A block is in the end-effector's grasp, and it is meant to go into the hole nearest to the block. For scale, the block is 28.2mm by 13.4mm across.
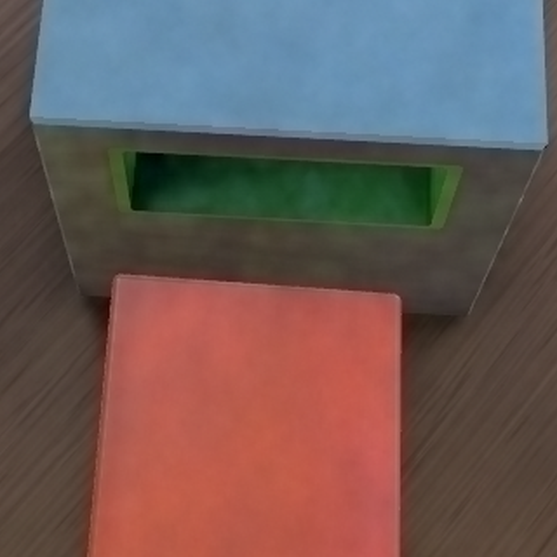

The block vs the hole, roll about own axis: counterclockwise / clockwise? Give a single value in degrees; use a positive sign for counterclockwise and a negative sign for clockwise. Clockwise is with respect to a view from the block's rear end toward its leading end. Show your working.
Across its leading end, its midline runs from (113, 292) to (391, 312)
Matched to the hole, that would run from (113, 295) to (393, 309)
So it's rolled about 4° clockwise
Answer: -4

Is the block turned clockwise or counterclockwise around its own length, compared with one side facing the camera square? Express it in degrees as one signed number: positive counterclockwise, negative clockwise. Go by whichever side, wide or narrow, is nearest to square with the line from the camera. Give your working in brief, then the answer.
Across its leading end, its midline runs from (113, 292) to (391, 312)
Square to the camera, that would run from (113, 295) to (393, 309)
So it's rolled about 4° clockwise
Answer: -4

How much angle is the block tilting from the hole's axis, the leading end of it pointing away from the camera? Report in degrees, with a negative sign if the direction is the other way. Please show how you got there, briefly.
Leading end at (253, 302)
20 mm back along its center line: (242, 509)
If it were straight, that would be at (242, 509)
The difference has a component of 0.6 px toward the camera
At about 1.82 px/mm, that's 0.6 / 1.82 = 0.3 mm
Its rear end leans asin(0.3 / 20) = 1° that way, so its leading end points away from the camera
Answer: 1

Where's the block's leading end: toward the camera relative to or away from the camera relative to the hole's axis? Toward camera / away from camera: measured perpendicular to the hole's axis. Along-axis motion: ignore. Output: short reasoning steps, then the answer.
Leading end at (253, 302), hole at (282, 190)
Gap along the axis ≈ 13.1 mm
Pushed straight in, it lands at (259, 179)
Its miss has a component of 9.9 px toward the camera
Scale that way ≈ 3.26 px/mm
Offset = 9.9 / 3.26 = 3.0 mm
Answer: Toward
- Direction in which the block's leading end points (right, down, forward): [0.05, -0.87, 0.49]
